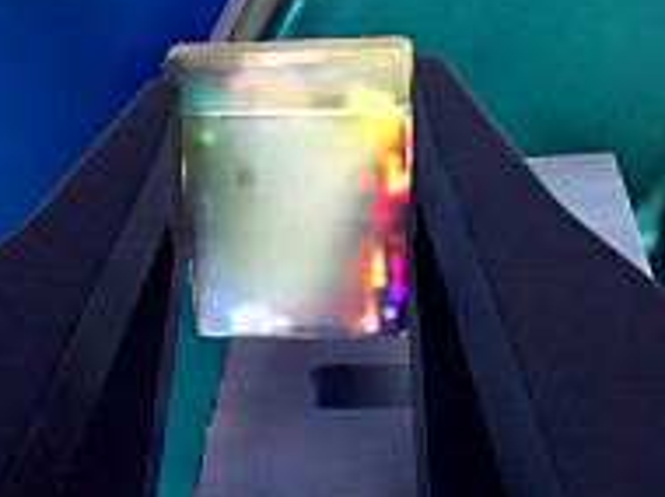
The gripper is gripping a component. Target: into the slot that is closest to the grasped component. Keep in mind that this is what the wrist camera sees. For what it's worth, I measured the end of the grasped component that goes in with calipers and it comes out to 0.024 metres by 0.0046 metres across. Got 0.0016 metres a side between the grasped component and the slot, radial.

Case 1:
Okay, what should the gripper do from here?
Swing the component's back end 3 degrees nearer to the camera, pivoting on its leading end. Move the component 12.9 mm to the right and 2.5 mm further from the camera. Then push it straight in.

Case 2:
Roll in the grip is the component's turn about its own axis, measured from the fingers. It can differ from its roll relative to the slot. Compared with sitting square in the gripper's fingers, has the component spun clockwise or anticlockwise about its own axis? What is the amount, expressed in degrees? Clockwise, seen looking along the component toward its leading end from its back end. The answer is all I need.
4 degrees clockwise

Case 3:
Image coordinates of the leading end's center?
[309, 328]

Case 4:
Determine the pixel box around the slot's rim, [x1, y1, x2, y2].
[307, 357, 548, 408]

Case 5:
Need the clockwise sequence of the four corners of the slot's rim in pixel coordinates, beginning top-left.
[312, 365], [542, 357], [548, 400], [307, 408]

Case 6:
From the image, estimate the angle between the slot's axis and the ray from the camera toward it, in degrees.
48

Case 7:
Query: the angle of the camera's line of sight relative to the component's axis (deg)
55

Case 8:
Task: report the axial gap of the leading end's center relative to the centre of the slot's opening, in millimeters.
11.6

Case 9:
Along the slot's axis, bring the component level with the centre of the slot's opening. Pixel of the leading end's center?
[316, 405]

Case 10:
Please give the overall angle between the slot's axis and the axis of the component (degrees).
3
